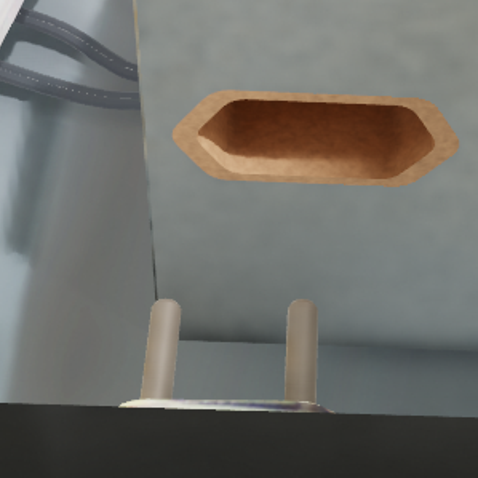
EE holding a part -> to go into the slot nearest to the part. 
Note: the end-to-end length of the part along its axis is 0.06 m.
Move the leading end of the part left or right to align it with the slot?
Right
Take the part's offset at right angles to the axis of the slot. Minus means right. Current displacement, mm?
12.2 mm
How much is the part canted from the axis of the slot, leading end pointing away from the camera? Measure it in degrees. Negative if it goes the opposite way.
0
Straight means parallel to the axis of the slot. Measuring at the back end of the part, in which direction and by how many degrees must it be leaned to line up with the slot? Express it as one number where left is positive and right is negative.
-2°
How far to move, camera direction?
0.7 mm away from the camera.
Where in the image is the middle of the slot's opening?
[315, 141]
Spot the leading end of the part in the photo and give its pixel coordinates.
[234, 302]
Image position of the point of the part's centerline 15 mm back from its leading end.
[227, 395]
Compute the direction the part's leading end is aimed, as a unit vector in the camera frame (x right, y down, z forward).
[0.05, -0.83, 0.55]
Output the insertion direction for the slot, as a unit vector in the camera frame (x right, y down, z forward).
[0.02, -0.83, 0.56]
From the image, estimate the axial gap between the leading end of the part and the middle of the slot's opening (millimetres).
31.2 mm
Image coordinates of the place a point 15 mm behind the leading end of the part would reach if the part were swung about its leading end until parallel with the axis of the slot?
[231, 395]
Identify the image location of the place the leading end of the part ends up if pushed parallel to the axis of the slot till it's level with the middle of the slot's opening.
[240, 138]
